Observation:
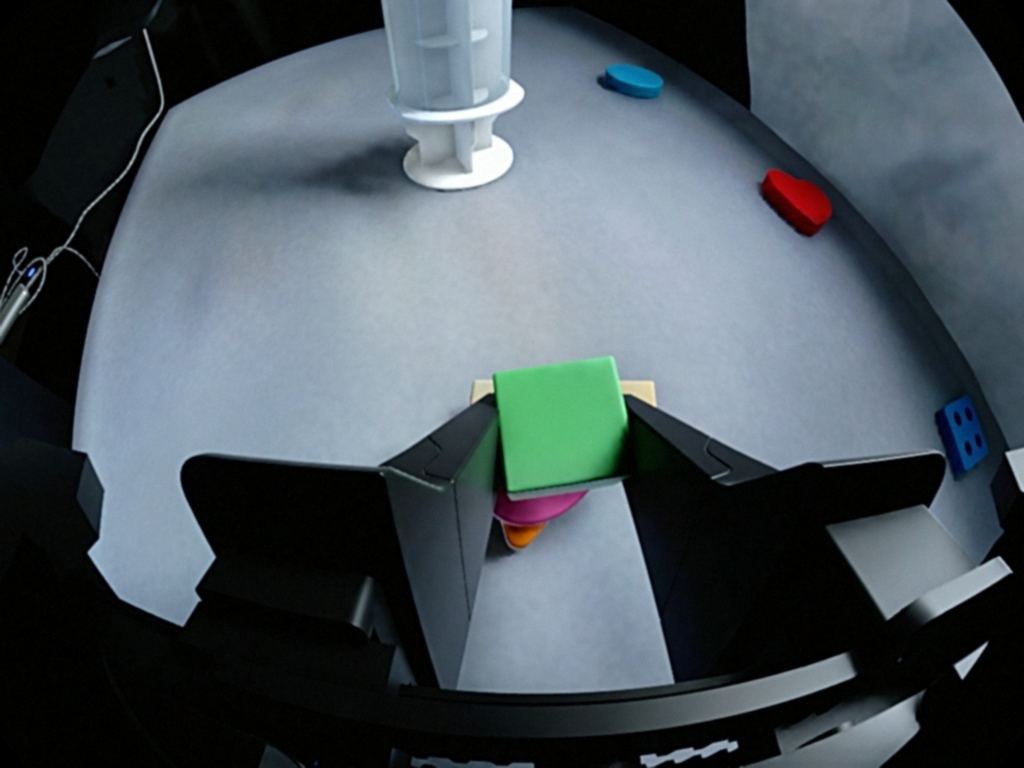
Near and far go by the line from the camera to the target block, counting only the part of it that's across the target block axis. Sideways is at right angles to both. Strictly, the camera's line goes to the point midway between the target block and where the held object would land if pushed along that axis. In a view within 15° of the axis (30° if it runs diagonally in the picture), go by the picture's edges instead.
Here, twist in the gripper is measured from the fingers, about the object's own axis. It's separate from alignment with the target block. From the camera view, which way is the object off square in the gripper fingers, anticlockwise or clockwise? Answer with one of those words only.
anticlockwise
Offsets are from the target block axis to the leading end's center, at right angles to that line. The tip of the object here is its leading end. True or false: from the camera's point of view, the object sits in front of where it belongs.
True
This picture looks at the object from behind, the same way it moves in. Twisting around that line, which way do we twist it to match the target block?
Clockwise.
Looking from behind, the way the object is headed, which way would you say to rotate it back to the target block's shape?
Clockwise.
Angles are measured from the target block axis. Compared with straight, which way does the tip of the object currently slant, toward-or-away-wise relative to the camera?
Away from the camera
